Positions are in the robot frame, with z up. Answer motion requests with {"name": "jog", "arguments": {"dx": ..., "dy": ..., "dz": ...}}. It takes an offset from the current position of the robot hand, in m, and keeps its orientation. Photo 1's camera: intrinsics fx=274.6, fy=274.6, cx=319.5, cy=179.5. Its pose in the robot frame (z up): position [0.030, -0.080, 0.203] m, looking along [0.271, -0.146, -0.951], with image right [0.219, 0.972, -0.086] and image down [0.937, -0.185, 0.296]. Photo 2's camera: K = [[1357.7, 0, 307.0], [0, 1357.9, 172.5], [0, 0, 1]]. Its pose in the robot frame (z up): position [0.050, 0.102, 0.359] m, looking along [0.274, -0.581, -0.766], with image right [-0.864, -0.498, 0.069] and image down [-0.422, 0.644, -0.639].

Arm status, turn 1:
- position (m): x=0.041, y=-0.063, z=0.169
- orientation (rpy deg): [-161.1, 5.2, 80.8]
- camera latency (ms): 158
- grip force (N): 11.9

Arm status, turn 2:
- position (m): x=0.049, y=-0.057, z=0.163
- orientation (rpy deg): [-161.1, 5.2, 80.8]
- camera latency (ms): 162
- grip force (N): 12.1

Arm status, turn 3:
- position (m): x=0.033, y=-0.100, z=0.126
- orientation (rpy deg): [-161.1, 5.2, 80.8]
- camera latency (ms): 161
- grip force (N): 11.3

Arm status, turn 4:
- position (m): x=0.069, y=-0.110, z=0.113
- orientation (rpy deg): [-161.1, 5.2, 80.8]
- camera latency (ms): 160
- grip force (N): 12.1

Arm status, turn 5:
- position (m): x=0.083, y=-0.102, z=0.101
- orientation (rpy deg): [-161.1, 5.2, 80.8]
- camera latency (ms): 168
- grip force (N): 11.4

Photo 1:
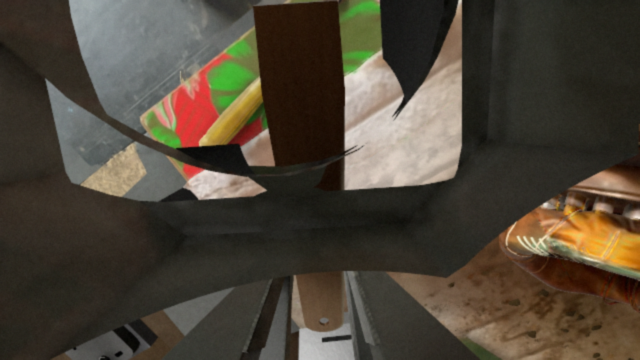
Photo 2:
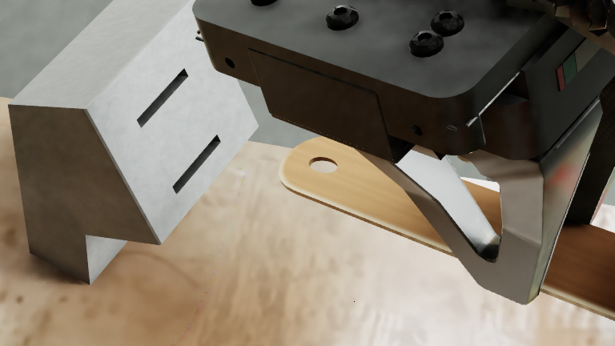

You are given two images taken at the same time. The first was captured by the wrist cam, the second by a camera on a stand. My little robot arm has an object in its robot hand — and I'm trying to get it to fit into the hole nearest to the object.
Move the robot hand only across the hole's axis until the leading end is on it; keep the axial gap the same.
{"name": "jog", "arguments": {"dx": -0.002, "dy": 0.002, "dz": -0.004}}

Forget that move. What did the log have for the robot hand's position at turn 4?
x=0.069, y=-0.110, z=0.113
